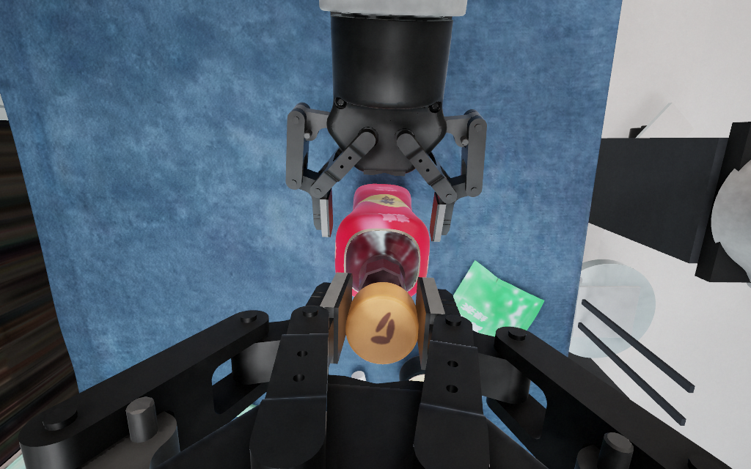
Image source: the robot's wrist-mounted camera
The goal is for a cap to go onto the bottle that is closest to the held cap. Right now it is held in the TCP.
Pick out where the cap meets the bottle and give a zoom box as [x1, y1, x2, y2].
[290, 250, 410, 370]
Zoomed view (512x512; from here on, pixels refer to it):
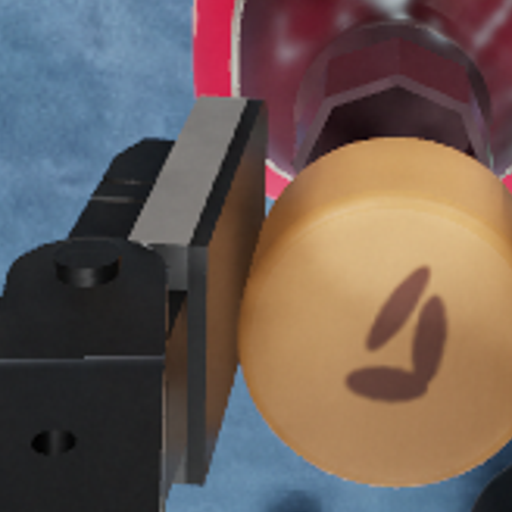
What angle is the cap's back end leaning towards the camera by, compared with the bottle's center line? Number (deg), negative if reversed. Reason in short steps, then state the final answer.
If it were straight, the cap would be seen about 28° from end-on
It's seen about 22° from end-on
Its back end leans 28 - 22 = 6° towards the camera, so its leading end points away from the camera
Answer: 6
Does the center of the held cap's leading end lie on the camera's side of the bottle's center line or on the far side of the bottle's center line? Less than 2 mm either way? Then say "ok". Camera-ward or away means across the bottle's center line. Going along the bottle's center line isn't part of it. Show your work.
Leading end at (396, 274), bottle at (393, 169)
Gap along the axis ≈ 28.8 mm
Pushed straight on, it lands at (396, 164)
Its miss has a component of 4.7 px towards the camera
Scale that way ≈ 7.46 px/mm
Offset = 4.7 / 7.46 = 0.6 mm
Answer: ok
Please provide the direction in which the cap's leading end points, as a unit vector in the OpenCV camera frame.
[0.04, -0.16, 0.99]
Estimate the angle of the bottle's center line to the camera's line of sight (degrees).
24°
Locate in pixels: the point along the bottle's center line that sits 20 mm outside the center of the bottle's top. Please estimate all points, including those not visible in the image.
(393, 242)
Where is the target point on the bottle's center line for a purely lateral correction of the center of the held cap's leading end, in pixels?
(393, 280)
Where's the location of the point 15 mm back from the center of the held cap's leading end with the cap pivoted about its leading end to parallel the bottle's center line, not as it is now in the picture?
(397, 348)
